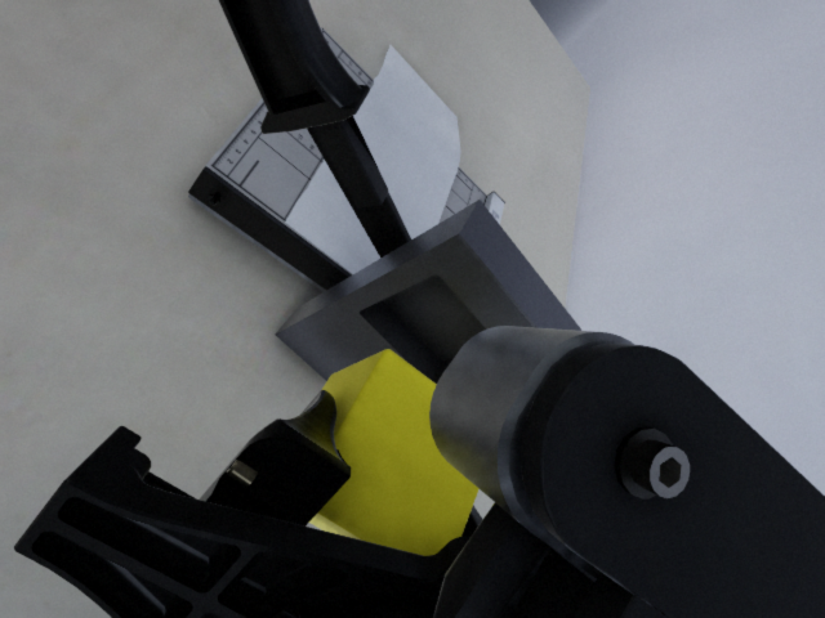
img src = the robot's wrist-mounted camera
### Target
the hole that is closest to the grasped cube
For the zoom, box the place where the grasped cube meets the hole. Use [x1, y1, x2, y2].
[250, 158, 710, 618]
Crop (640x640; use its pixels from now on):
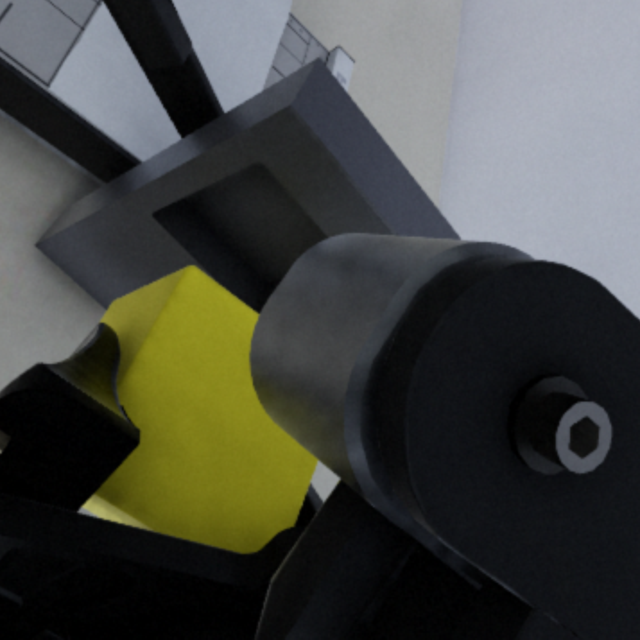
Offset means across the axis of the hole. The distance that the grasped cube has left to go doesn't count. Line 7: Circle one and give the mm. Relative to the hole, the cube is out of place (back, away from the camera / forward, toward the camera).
Forward, toward the camera, 5 mm
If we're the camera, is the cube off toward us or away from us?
toward us
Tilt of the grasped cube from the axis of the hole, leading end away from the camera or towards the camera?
Towards
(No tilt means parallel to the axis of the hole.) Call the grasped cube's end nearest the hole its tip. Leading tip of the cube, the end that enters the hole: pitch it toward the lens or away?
Away
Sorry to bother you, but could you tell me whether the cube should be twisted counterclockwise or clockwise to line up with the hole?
Clockwise
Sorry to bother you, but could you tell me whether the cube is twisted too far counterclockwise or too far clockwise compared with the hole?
Counterclockwise
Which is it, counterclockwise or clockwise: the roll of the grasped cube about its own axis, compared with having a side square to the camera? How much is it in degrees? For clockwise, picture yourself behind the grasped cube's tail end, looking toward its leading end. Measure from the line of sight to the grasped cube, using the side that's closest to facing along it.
23 degrees clockwise
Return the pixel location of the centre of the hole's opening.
x=255, y=248
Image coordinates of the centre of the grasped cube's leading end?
x=222, y=335
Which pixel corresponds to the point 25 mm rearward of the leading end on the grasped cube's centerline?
x=186, y=406
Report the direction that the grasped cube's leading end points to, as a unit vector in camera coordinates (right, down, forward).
[0.43, -0.75, 0.51]
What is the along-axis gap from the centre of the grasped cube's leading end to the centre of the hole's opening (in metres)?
0.041
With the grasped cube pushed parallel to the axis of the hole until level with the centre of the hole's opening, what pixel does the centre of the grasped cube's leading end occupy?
x=267, y=246
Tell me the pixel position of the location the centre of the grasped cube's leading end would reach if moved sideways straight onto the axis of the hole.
x=208, y=336
